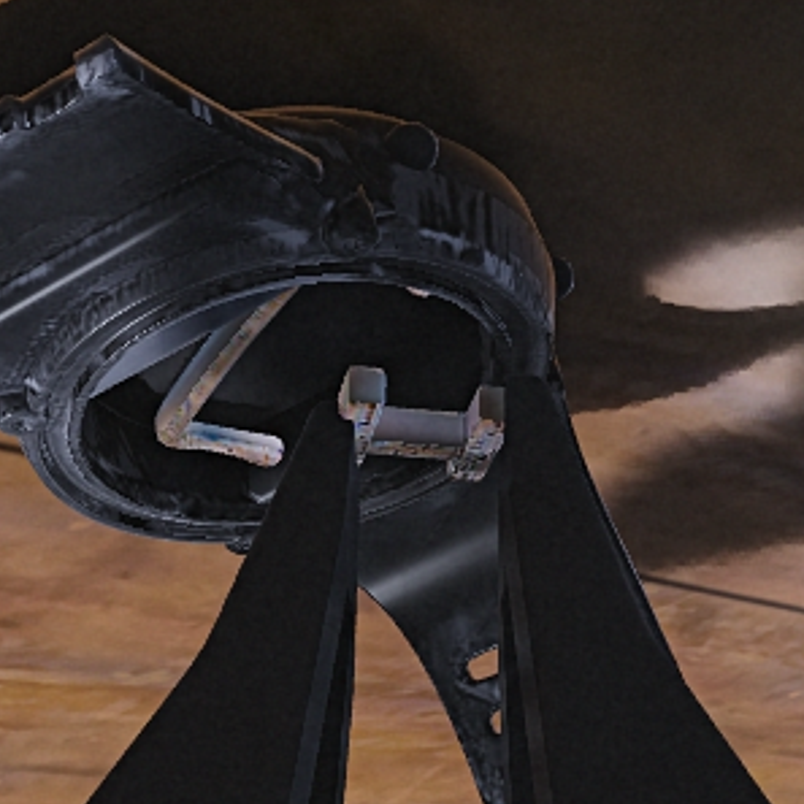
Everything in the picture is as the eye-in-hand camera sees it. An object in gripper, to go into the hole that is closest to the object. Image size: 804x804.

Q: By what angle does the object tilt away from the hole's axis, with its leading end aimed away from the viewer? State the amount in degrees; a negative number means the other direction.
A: -4
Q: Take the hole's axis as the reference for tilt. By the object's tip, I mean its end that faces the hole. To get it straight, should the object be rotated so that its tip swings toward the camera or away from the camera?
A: Away from the camera
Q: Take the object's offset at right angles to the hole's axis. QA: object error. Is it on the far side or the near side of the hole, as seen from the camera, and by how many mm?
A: Near side, 0.9 mm
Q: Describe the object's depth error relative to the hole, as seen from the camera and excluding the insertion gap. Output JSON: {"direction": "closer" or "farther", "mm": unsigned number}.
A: {"direction": "closer", "mm": 0.9}
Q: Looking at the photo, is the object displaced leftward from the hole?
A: No
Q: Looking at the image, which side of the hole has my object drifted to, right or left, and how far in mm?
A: Right, 10.2 mm
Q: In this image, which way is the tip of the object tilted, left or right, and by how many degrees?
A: Right, 13 degrees
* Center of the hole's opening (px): (295, 410)
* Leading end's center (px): (418, 407)
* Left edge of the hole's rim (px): (85, 459)
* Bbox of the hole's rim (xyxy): [81, 281, 499, 519]
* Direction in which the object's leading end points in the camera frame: [0.01, -0.87, 0.49]
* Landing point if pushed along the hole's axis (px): (411, 377)
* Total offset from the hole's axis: 10.2 mm
